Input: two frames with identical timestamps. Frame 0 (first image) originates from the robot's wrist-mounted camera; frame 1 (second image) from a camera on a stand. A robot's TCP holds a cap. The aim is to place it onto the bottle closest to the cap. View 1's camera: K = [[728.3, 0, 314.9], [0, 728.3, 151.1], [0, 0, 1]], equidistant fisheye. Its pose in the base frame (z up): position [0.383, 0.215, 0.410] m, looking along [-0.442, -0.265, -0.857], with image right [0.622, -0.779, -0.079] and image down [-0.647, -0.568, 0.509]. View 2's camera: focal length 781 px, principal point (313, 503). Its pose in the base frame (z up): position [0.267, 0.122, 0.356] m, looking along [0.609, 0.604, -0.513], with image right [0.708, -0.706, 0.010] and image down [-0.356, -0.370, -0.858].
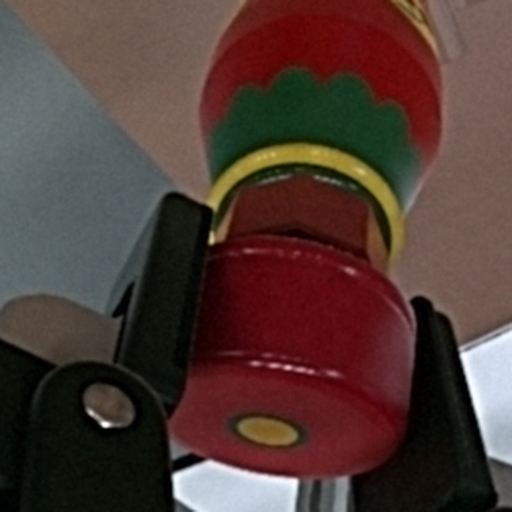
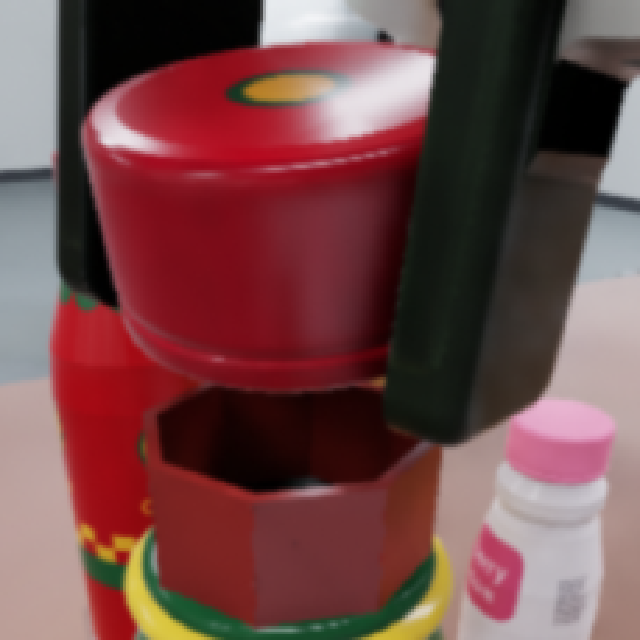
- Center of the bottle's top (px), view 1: (293, 296)
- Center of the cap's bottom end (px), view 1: (289, 314)
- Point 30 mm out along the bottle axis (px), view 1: (269, 447)
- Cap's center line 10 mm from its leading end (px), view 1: (278, 373)
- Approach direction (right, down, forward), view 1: [0.08, -0.51, 0.86]
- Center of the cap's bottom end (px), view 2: (305, 294)
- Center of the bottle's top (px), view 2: (288, 425)
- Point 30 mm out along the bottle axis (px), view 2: (286, 85)
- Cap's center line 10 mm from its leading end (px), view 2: (297, 194)
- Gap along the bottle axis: 11 mm
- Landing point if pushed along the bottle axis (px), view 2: (305, 398)
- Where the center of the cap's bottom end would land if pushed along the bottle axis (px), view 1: (297, 264)
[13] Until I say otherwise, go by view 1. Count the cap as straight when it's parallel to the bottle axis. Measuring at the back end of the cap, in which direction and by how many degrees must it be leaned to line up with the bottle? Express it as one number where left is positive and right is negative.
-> -1.6°
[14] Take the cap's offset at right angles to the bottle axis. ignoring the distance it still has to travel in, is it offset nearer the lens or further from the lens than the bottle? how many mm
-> nearer the lens, 7 mm
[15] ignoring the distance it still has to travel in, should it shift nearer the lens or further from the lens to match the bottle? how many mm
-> further from the lens, 7 mm
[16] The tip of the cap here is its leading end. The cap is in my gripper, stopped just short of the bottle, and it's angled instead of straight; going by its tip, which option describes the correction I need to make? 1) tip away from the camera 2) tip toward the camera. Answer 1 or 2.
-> 1
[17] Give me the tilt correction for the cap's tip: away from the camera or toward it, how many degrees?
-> Away from the camera, 12.3°
